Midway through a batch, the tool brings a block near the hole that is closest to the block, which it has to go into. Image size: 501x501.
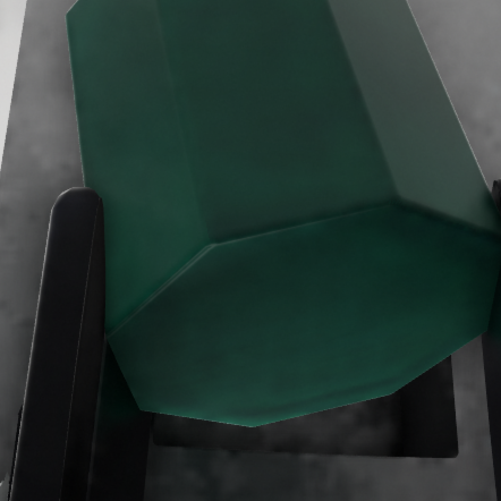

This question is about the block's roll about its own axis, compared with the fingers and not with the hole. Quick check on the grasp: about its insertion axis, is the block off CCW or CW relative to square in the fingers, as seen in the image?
CCW
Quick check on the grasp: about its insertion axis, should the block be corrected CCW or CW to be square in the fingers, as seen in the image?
CW
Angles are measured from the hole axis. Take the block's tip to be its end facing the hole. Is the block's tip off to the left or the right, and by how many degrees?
The right, 15°
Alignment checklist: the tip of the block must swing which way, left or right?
left
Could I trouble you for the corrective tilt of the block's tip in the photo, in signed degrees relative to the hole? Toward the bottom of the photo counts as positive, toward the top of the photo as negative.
-11°
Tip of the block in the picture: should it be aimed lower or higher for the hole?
higher
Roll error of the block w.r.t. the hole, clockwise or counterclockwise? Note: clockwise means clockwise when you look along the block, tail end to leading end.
counterclockwise
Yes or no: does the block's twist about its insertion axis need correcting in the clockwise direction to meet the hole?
Yes
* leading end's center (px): [283, 252]
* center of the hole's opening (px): [308, 286]
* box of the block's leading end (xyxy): [183, 107, 404, 433]
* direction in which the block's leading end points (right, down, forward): [0.06, 0.64, 0.76]
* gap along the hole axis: 0.0128 m
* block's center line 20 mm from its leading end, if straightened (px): [322, 189]
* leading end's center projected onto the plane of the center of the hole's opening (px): [263, 284]
